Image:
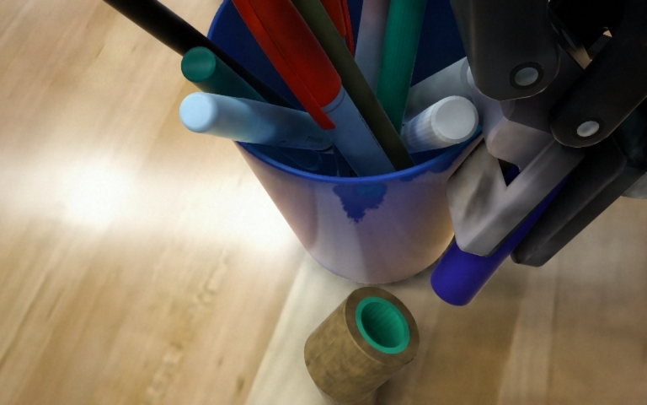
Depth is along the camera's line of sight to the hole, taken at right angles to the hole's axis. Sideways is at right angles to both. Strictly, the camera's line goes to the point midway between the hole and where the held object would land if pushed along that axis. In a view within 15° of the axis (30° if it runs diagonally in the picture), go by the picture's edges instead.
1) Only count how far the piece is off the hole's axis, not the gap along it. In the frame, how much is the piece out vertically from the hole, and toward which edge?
4.5 mm, toward the bottom edge
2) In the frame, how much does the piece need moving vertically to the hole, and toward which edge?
4.5 mm, toward the top edge
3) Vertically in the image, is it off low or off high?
Low
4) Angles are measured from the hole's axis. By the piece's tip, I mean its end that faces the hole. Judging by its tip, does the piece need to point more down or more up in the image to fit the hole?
up
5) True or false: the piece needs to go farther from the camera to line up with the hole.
False
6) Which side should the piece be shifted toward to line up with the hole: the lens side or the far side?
the lens side
